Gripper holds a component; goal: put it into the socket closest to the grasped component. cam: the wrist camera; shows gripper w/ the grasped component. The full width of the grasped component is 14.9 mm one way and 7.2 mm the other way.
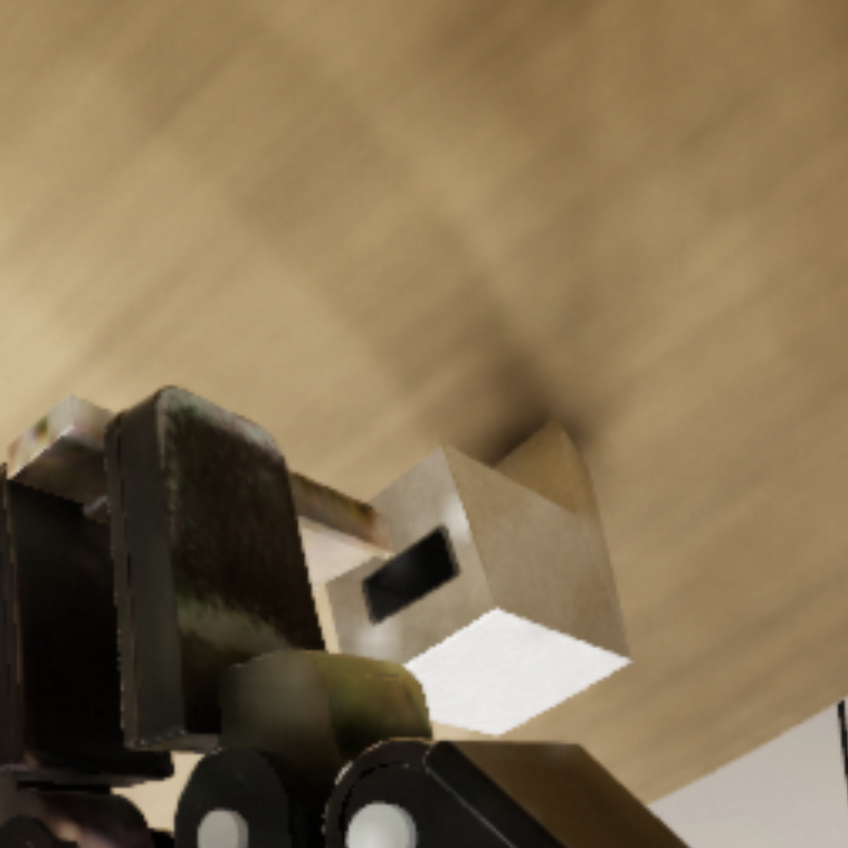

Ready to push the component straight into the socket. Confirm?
No. Tilt the component's back end 7 degrees away from the camera, pivoting on its leading end. Twist it 4 degrees counterclockwise, as seen from its back end. Then guide it straight in.

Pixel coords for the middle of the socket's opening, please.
(408, 577)

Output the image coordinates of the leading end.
(347, 553)

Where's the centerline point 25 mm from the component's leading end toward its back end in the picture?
(224, 507)

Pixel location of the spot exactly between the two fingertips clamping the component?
(118, 443)

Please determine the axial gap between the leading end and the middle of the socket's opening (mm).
13.4

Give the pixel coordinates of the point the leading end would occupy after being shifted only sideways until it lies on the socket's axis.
(347, 554)

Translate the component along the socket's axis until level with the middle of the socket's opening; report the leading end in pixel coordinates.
(408, 577)
